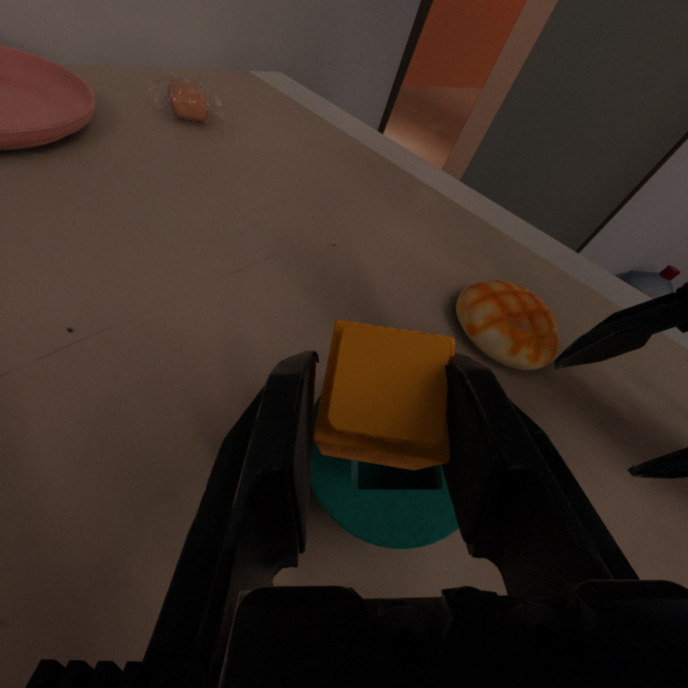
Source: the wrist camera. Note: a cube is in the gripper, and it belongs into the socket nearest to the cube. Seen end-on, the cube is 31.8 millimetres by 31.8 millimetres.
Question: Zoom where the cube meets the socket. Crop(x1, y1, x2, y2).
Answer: crop(260, 330, 500, 570)
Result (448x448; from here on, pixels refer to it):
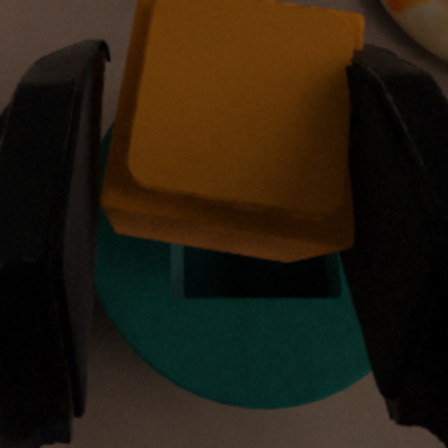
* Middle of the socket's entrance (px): (250, 210)
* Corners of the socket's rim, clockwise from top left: (170, 134), (325, 129), (342, 298), (170, 298)
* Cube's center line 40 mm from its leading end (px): (241, 100)
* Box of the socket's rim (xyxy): [170, 129, 342, 298]
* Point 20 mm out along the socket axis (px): (249, 195)
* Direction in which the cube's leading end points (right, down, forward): [-0.01, 0.38, 0.93]
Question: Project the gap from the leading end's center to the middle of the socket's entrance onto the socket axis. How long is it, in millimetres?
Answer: Unclear from nearly end-on: roughly 7 to 23 mm. A look from the side would help.
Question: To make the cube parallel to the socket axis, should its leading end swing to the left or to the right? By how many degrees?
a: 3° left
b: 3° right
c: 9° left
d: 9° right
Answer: d
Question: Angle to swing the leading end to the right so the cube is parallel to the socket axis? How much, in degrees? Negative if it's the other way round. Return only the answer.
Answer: +9
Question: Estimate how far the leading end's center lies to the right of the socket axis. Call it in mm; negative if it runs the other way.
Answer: -6.2
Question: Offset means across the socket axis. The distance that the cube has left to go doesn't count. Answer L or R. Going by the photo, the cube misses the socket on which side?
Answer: L
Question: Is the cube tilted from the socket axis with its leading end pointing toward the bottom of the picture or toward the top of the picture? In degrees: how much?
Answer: Up, 1°
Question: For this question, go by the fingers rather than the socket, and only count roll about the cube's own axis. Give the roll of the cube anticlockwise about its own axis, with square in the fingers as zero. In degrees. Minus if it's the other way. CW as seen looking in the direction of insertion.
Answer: -9
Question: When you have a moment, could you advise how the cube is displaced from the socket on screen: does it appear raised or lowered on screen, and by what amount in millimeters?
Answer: Raised, 7.0 mm
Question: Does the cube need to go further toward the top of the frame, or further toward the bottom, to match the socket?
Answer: Further toward the bottom
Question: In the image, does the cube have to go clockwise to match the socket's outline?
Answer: No.
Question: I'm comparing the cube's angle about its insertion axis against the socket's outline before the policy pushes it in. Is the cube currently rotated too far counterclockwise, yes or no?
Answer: No.
